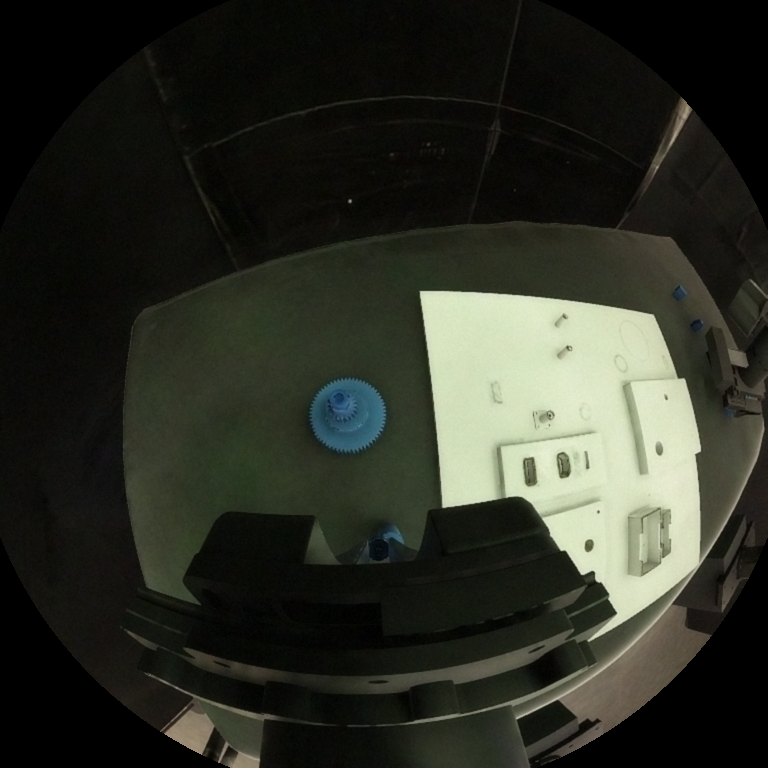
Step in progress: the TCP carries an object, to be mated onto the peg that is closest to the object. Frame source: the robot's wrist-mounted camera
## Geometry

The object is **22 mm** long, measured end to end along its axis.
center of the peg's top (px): (391, 544)
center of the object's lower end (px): (378, 546)
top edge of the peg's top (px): (391, 531)
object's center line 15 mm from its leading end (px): (378, 550)
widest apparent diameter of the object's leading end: 24 px
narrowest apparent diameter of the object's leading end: 22 px
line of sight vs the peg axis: 11.4 deg
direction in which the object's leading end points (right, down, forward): [-0.02, 0.41, 0.91]
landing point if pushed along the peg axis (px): (378, 544)
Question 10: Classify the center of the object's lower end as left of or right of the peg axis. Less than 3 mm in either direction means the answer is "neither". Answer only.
left
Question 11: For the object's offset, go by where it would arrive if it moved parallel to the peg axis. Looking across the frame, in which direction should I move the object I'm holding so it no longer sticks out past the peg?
To the right.
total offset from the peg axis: 7.7 mm
